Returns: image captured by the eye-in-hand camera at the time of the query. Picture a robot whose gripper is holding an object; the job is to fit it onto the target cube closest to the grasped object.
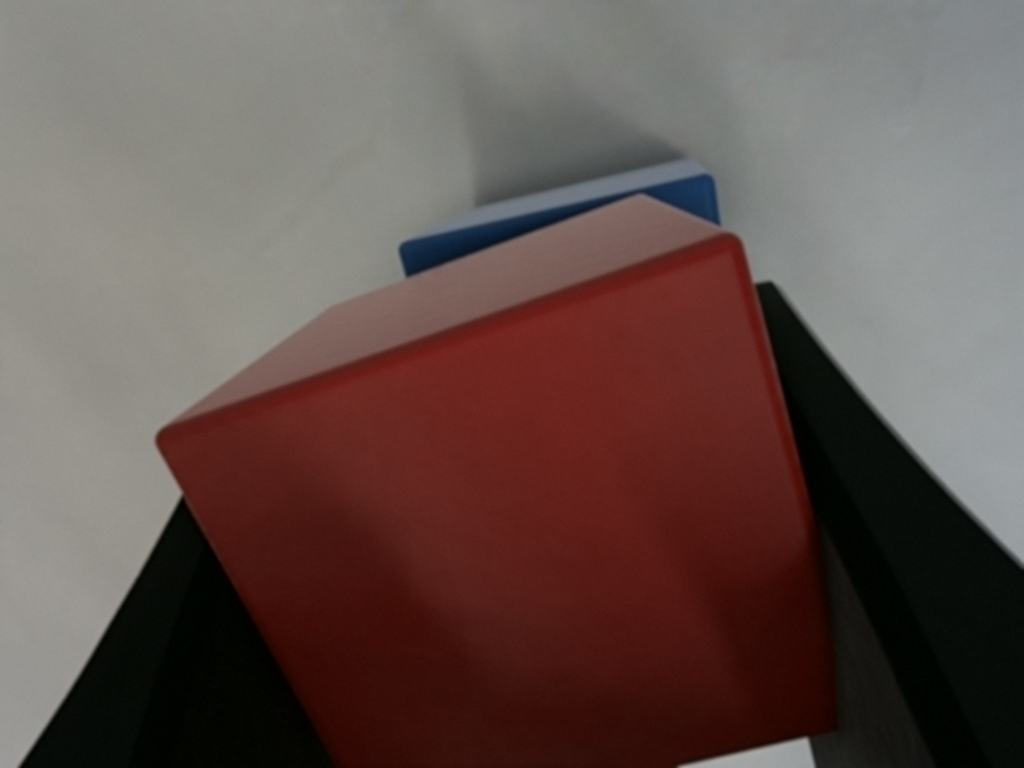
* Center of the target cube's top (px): [576, 364]
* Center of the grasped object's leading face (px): [533, 396]
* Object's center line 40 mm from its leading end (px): [527, 538]
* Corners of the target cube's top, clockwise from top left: [391, 243], [715, 170], [757, 482], [469, 513]
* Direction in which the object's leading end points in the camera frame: [0.05, -0.32, 0.95]
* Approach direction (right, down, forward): [0.19, -0.35, 0.92]
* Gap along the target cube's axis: 7 mm
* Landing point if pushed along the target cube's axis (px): [541, 379]
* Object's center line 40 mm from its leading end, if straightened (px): [467, 547]
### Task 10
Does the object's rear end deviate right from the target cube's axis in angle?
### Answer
Yes
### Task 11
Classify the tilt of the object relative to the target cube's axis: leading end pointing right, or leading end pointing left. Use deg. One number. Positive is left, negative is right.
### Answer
7
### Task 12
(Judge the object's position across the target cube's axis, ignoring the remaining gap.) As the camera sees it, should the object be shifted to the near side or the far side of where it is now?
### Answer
the near side
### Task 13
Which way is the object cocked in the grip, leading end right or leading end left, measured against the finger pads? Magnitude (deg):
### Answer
0°
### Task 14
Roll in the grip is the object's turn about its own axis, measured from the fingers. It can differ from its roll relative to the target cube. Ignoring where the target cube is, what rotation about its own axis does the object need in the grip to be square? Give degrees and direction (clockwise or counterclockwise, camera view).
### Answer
9° clockwise
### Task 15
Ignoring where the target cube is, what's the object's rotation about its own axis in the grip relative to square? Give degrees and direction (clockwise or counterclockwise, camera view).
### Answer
9° counterclockwise
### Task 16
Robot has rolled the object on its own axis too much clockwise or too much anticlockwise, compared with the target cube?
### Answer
anticlockwise
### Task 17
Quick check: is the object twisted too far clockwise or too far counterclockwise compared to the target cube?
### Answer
counterclockwise
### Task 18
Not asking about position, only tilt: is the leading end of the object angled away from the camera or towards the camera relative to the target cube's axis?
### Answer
Away
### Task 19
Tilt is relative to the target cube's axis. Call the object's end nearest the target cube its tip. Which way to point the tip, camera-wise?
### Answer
Toward the camera.
